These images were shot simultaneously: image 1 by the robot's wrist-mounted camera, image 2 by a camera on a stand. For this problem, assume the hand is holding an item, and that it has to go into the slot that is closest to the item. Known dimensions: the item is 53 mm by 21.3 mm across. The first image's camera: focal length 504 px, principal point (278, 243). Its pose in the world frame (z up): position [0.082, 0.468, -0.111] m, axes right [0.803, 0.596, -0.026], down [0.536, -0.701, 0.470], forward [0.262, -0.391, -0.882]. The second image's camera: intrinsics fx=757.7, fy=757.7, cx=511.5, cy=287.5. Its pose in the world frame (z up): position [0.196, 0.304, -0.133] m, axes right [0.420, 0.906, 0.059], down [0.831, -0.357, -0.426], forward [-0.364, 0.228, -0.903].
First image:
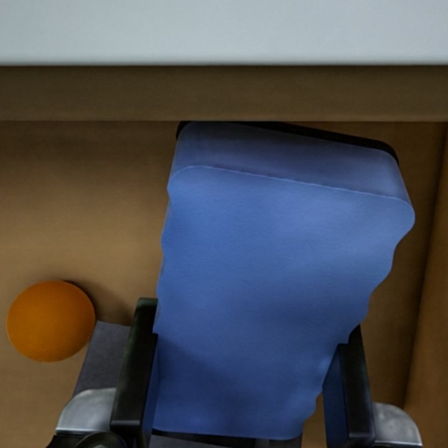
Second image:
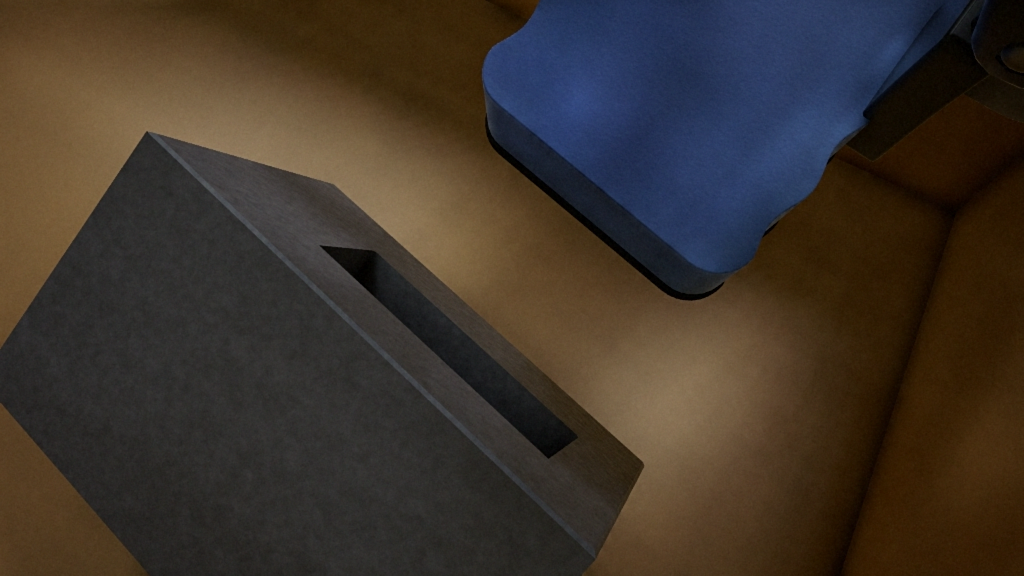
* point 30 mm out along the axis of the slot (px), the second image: (559, 209)
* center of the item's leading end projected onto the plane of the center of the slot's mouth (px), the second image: (459, 357)
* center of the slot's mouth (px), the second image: (452, 343)
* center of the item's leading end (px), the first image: (224, 407)
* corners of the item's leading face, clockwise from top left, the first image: (161, 374), (287, 386), (290, 441), (152, 431)
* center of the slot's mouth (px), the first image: (208, 414)
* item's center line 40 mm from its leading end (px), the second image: (735, 34)
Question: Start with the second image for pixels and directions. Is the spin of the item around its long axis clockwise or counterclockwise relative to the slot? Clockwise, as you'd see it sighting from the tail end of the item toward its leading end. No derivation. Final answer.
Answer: counterclockwise
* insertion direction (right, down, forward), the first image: [-0.21, 0.48, 0.85]
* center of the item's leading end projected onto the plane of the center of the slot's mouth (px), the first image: (214, 424)
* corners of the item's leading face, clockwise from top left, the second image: (473, 89), (708, 283), (679, 306), (481, 140)
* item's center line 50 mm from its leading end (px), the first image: (250, 318)
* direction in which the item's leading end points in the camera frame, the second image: [-0.66, 0.74, -0.12]
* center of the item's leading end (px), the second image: (582, 204)
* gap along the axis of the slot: 33.3 mm
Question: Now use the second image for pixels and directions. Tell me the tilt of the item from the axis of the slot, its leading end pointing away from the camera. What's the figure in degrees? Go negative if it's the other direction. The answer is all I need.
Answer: -16.9
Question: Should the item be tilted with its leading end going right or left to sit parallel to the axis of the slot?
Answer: right
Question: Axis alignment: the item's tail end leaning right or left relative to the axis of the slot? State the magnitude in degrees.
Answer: right, 3.0°
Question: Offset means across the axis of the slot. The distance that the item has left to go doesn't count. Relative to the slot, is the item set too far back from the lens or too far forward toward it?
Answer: Too far forward toward the lens, 4.0 mm.
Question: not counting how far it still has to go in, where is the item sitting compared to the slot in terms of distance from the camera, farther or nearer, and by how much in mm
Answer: nearer, 4.0 mm
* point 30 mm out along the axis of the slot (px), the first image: (215, 398)
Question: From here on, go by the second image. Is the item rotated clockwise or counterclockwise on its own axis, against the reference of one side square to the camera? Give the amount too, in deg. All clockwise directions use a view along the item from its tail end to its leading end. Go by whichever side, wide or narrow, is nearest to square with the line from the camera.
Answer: clockwise, 8.1°
